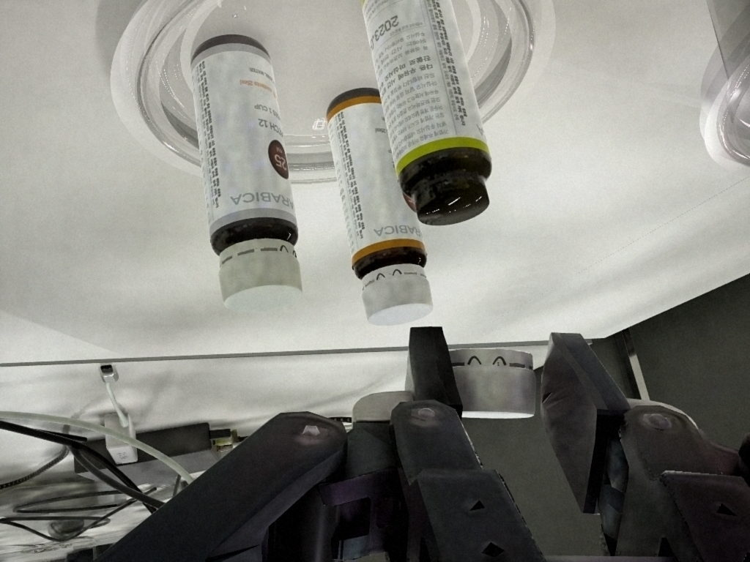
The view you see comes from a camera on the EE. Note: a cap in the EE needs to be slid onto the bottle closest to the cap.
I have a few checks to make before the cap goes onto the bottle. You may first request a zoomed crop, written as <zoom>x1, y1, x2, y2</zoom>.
<zoom>260, 110, 620, 470</zoom>
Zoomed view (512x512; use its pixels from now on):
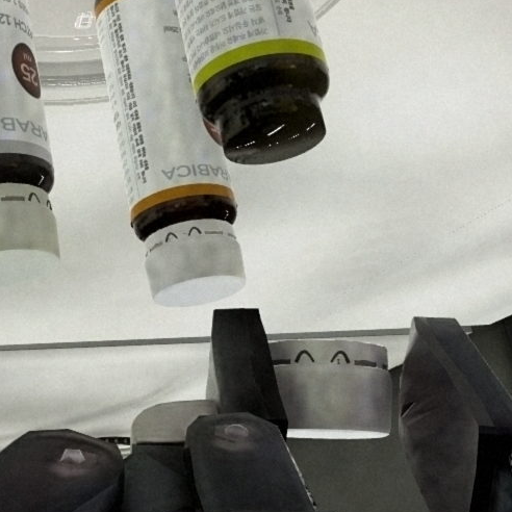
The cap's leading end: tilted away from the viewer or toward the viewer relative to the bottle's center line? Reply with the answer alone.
Toward
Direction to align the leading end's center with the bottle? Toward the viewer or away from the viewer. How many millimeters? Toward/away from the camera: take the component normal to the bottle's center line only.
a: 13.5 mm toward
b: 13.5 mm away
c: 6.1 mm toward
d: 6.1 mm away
d
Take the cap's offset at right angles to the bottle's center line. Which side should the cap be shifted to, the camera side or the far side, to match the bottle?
The far side, 6.1 mm.
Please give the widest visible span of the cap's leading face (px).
131
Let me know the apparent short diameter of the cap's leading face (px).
17
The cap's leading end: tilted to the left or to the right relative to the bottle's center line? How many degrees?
13 degrees right
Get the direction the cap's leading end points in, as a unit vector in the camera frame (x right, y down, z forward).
[0.03, -0.97, 0.22]
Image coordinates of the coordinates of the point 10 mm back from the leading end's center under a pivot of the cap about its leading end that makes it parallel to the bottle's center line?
[335, 410]
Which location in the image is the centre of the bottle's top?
[275, 142]
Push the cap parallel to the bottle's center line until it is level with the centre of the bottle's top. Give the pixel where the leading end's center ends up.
[269, 129]
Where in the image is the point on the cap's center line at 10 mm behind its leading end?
[320, 411]
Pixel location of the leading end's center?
[320, 348]
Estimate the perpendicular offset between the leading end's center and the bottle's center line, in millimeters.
6.1
